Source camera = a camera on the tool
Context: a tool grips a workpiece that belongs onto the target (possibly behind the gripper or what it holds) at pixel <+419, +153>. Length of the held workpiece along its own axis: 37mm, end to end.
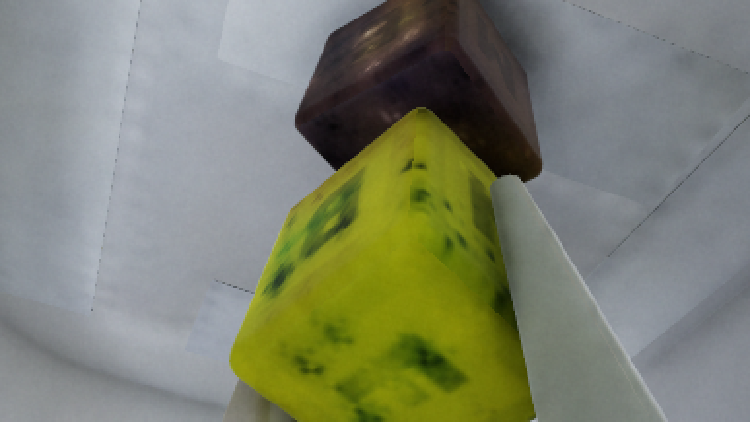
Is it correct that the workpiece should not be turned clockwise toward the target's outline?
No
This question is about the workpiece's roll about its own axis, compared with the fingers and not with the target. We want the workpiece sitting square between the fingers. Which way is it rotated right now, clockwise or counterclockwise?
Right now it's rotated counterclockwise, by 12°.
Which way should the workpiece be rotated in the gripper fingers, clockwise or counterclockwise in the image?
Clockwise
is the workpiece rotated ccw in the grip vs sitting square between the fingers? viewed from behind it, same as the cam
yes
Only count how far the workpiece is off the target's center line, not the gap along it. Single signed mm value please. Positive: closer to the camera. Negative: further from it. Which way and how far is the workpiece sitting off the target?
-12.0
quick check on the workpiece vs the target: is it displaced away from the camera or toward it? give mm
away from the camera, 12.0 mm
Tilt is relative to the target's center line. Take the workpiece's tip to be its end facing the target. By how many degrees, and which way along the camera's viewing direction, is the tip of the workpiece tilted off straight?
11° away from the camera
